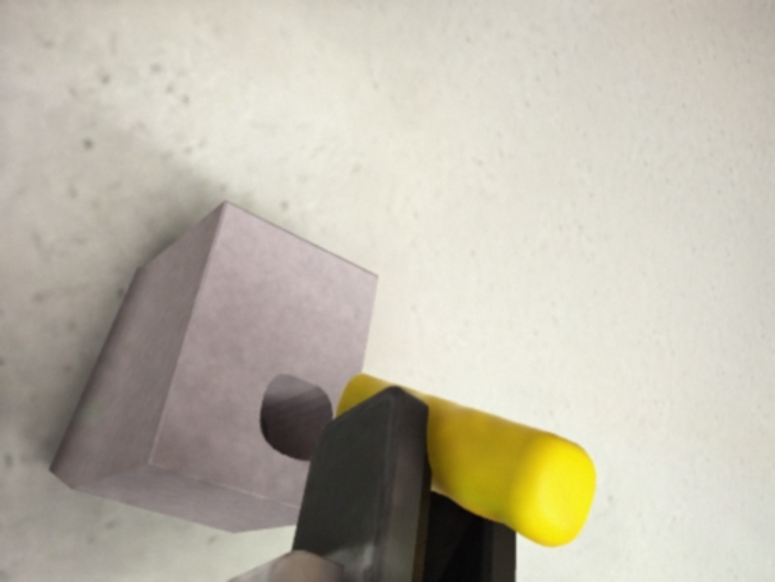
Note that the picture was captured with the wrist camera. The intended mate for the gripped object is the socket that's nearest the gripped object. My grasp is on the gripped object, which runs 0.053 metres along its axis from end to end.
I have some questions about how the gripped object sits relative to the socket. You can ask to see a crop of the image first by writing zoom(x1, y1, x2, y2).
zoom(210, 130, 620, 540)
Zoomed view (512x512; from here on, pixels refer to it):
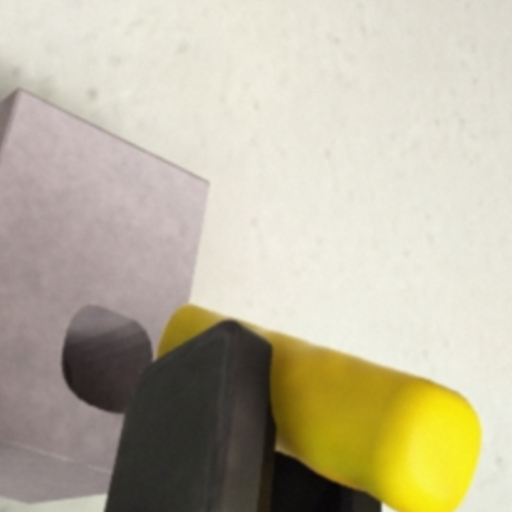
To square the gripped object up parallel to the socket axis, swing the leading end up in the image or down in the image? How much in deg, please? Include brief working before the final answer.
Leading end at (188, 349)
50 mm back along its center line: (424, 450)
If it were straight, that would be at (467, 264)
The difference has a component of 159.9 px down in the image
At about 10.25 px/mm, that's 159.9 / 10.25 = 15.6 mm
Its tail end leans asin(15.6 / 50) = 18° that way, so its leading end points up in the image
Answer: Down, 18 deg
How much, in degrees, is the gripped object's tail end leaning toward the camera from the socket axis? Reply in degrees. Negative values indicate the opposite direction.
13
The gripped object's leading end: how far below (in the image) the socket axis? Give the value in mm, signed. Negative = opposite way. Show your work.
Leading end at (188, 349), socket at (109, 358)
Gap along the axis ≈ 22.4 mm
Pushed straight in, it lands at (106, 374)
Its miss has a component of 15.1 px down in the image
Scale that way ≈ 6.4 px/mm
Offset = 15.1 / 6.4 = 2.4 mm
Answer: 2.4
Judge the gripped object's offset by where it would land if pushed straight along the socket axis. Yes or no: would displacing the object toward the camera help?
No
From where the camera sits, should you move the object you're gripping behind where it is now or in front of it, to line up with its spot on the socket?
Behind
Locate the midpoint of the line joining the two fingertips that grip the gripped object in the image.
(249, 392)
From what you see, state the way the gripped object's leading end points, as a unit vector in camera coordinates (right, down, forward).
[-0.49, -0.06, 0.87]
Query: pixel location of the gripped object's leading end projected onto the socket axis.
(190, 331)
